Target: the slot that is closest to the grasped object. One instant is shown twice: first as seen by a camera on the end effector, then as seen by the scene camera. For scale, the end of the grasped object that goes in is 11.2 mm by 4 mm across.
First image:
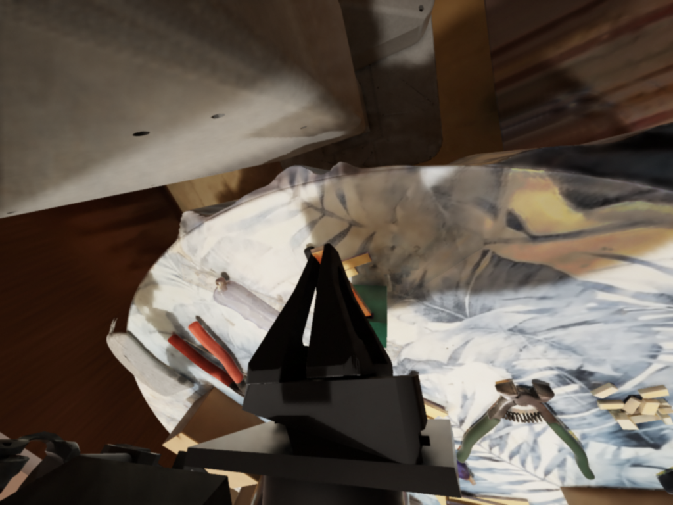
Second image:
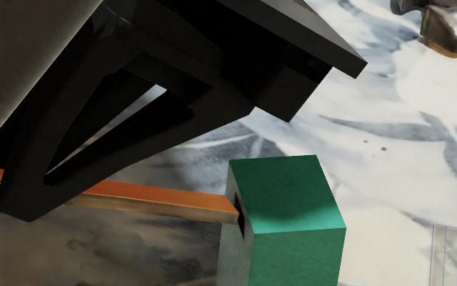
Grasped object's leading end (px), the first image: [365, 314]
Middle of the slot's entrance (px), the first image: [364, 315]
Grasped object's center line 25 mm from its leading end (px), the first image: [355, 301]
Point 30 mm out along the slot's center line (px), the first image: [363, 288]
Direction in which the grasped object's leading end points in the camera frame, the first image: [0.41, 0.61, 0.68]
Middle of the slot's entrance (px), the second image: [239, 216]
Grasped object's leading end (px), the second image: [230, 209]
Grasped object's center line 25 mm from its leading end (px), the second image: [170, 202]
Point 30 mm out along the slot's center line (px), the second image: [149, 222]
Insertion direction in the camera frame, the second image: [0.97, -0.06, 0.22]
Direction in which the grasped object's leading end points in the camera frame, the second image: [0.76, 0.11, 0.64]
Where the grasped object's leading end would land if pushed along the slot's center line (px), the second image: [239, 209]
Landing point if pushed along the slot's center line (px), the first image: [365, 316]

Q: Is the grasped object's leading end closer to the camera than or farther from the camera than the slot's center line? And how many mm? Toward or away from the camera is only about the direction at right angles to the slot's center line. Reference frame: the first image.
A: 2 mm closer

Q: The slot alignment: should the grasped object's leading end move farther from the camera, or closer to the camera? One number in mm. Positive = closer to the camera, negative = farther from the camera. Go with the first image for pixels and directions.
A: -2

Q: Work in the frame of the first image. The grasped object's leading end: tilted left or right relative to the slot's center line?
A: Right

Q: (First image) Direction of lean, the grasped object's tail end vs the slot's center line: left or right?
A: Left

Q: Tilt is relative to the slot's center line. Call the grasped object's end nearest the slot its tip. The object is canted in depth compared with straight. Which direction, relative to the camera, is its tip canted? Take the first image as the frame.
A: Away from the camera

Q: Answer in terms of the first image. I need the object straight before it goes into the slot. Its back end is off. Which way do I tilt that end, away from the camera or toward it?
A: Away from the camera.

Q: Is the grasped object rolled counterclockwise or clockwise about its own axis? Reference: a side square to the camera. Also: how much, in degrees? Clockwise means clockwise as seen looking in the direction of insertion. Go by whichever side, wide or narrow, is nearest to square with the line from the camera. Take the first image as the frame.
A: Hard to tell from this view: probably between 36 deg clockwise and 8 deg clockwise. I'd look again from closer, or from another side.

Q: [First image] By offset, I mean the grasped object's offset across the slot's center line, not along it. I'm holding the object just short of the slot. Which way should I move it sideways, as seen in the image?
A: Left.

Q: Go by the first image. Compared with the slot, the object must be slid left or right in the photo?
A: Left

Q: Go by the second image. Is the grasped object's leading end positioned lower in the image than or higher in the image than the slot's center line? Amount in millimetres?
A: 2 mm higher

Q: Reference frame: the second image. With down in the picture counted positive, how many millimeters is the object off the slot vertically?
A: -2 mm
